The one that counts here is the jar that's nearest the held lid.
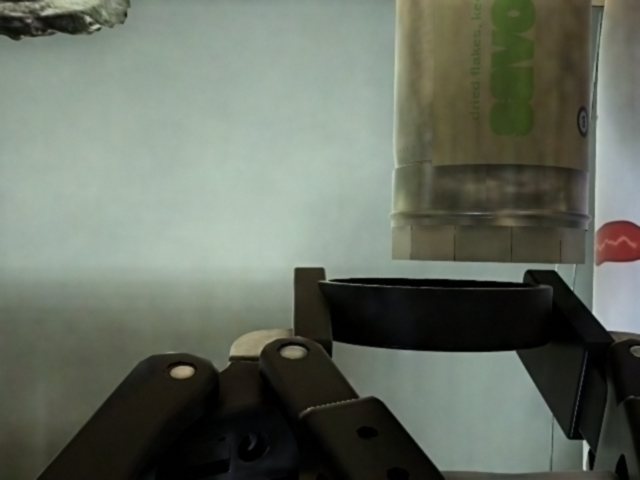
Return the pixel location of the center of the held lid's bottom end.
(431, 282)
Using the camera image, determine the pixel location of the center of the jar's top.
(486, 261)
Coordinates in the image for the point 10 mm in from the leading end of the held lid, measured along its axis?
(431, 328)
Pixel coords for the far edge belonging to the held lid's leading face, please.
(435, 278)
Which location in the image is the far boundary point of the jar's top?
(483, 261)
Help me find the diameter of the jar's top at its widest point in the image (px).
192
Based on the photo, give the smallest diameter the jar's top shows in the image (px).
1
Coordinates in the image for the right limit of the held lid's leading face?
(551, 285)
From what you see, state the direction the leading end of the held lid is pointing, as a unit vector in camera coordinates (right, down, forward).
[0.02, -1.00, 0.01]
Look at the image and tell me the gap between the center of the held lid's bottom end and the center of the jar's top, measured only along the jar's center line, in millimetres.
4.8
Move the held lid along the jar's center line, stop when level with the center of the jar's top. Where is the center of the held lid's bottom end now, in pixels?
(432, 260)
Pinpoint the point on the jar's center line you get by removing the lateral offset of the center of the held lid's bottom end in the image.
(485, 282)
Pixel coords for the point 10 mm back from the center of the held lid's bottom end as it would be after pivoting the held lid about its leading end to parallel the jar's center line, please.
(431, 328)
